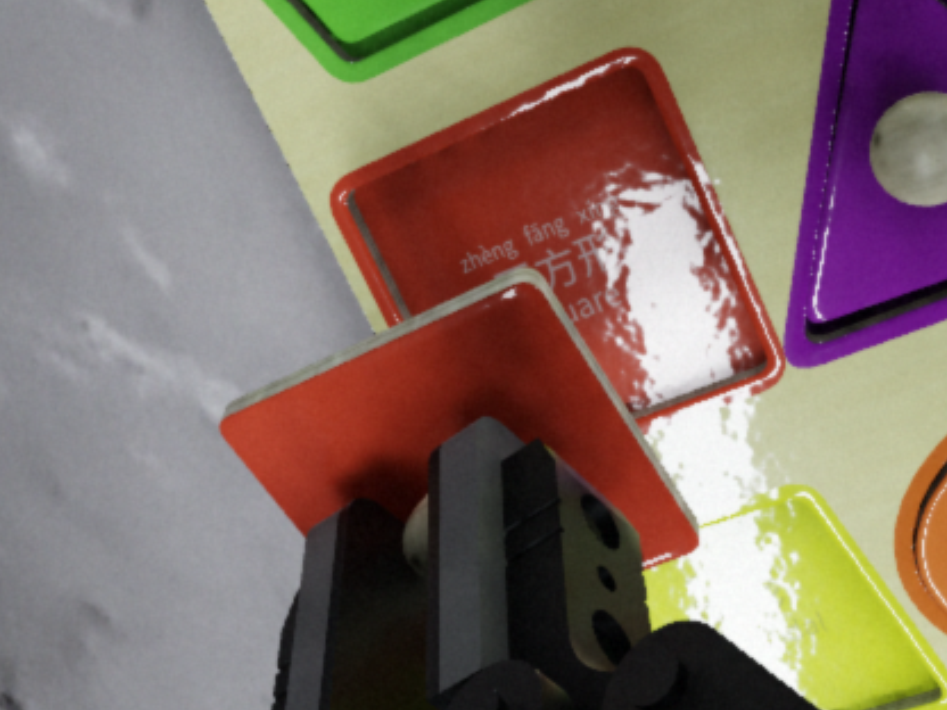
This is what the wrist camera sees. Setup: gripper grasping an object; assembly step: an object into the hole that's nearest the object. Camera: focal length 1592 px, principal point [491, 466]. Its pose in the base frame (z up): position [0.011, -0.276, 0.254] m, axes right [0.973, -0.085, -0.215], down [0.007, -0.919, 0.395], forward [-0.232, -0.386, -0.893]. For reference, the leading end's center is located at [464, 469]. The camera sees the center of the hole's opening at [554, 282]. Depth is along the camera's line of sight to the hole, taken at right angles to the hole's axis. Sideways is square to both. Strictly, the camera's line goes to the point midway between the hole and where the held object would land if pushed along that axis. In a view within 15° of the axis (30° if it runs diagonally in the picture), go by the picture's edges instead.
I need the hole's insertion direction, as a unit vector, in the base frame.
[0.00, 0.00, -1.00]
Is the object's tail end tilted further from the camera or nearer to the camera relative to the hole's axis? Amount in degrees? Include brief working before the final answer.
Leading end at [464, 469]
10 mm back along its center line: [457, 524]
If it were straight, that would be at [443, 505]
The difference has a component of 11.5 px further from the camera
At about 7.89 px/mm, that's 11.5 / 7.89 = 1.5 mm
Its tail end leans asin(1.5 / 10) = 9° that way, so its leading end points nearer to the camera
=> further, 9°
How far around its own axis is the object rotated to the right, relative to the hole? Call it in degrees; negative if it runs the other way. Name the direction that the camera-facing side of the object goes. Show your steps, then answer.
Across its leading end, its midline runs from [317, 530] to [624, 402]
Matched to the hole, that would run from [314, 526] to [627, 407]
So it's rolled about 2° to the left
=> -2
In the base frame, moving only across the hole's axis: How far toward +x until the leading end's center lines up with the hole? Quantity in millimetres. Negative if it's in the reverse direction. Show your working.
Move to the right ≈ -2.4 mm, along [0.83, -0.55, 0.00]
Move further from the camera ≈ -12.1 mm, along [-0.55, -0.83, 0.00]
x: -2.4 × 0.83 + -12.1 × -0.55 = 4.7 mm
=> 4.7
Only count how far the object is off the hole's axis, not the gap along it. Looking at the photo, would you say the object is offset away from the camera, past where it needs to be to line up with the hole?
Yes
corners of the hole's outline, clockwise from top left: [338, 194], [638, 58], [774, 370], [480, 478]
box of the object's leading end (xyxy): [216, 259, 704, 642]
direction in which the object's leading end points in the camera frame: [0.07, -0.61, 0.79]
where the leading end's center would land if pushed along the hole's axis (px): [526, 363]
